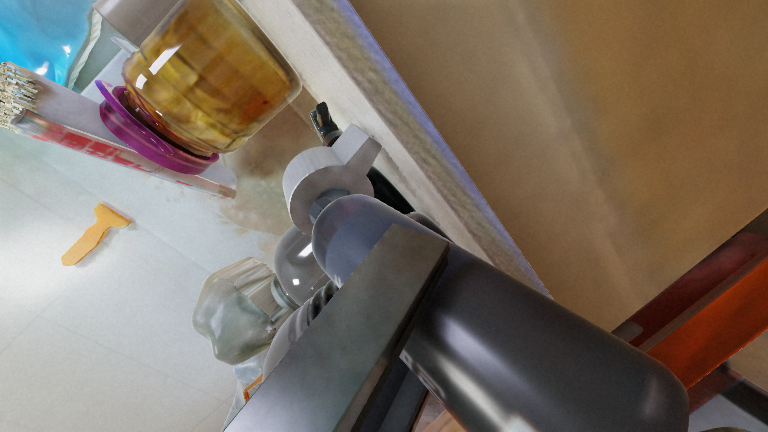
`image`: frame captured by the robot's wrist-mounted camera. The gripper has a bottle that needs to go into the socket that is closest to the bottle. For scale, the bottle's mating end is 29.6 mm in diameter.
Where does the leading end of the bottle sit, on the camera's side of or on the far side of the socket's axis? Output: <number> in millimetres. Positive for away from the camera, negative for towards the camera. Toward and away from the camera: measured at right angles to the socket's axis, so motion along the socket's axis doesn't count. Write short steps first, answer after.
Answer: Leading end at x=323, y=210, socket at x=334, y=205
Gap along the axis ≈ 19.3 mm
Pushed straight in, it lands at x=316, y=197
Its miss has a component of 15.2 px towards the camera
Scale that way ≈ 1.14 px/mm
Offset = 15.2 / 1.14 = 13.3 mm
So: -13.3
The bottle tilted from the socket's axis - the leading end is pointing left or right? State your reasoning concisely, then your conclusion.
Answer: Leading end at x=323, y=210
50 mm back along its center line: x=368, y=247
If it were straight, that would be at x=345, y=261
The difference has a component of 26.8 px right
At about 1.94 px/mm, that's 26.8 / 1.94 = 13.8 mm
Its tail end leans asin(13.8 / 50) = 16° that way, so its leading end points left
So: Left
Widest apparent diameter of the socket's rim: 42 px
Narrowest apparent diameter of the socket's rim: 35 px
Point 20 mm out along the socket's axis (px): x=342, y=219
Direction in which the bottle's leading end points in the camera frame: [-0.65, -0.41, 0.64]
